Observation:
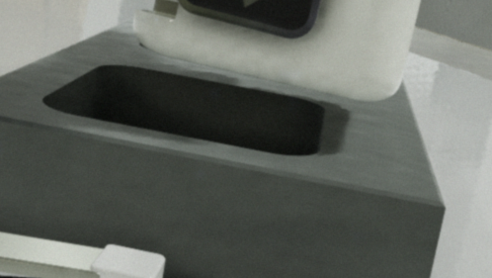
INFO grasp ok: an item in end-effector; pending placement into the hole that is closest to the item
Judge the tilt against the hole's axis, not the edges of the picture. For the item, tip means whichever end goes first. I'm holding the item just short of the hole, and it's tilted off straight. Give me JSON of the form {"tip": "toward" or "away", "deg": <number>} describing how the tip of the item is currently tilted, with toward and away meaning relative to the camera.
{"tip": "toward", "deg": 7}
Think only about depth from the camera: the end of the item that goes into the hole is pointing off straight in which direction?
Toward the camera
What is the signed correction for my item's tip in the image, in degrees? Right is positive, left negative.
3°
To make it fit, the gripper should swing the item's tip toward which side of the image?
Right
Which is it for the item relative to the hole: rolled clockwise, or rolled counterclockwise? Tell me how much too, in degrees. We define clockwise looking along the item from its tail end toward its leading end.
counterclockwise, 1 degree
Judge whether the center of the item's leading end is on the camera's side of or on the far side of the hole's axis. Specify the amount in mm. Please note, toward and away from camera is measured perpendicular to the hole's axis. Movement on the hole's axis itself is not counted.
far side, 1 mm
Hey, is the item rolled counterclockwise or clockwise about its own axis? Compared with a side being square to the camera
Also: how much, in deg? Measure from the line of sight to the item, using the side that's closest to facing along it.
clockwise, 2 degrees
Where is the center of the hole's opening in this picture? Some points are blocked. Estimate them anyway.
[197, 104]
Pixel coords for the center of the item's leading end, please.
[265, 73]
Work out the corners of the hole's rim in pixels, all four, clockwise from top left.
[28, 106], [107, 61], [327, 103], [319, 162]
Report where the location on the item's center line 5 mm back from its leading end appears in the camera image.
[271, 46]
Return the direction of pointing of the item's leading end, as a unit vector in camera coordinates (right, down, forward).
[-0.22, 0.97, 0.07]
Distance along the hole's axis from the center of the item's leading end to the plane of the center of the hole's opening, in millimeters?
7 mm
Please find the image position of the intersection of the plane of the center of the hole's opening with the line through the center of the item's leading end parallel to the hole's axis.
[258, 113]
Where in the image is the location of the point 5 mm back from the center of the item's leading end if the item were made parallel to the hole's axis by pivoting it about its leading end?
[270, 46]
